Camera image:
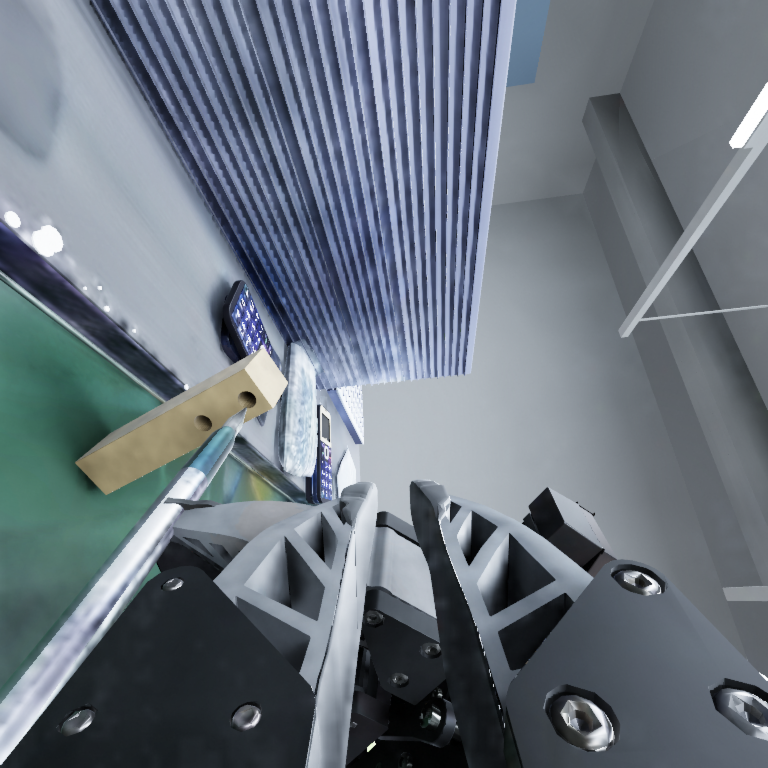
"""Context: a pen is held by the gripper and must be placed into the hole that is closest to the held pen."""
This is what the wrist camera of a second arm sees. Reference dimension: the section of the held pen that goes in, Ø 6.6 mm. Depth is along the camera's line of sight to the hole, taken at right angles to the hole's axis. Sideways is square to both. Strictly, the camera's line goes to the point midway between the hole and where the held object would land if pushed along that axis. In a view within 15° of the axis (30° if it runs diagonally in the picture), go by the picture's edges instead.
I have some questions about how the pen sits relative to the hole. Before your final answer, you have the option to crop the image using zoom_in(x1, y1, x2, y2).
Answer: zoom_in(180, 350, 280, 450)
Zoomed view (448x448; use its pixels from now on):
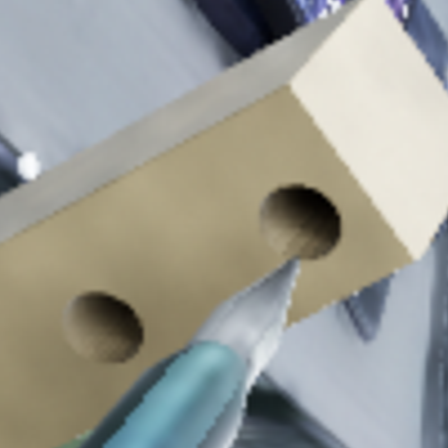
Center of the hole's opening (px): [300, 223]
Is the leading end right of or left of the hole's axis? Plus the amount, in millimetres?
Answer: 1.9 mm right
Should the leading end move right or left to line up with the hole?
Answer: Left
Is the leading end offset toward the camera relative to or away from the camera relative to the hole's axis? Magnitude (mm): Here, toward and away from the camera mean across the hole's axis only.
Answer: 2.7 mm away
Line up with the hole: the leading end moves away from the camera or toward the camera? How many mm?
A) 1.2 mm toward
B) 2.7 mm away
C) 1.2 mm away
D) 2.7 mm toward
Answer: D
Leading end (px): [295, 261]
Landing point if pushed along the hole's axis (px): [302, 252]
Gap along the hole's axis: 2.0 mm
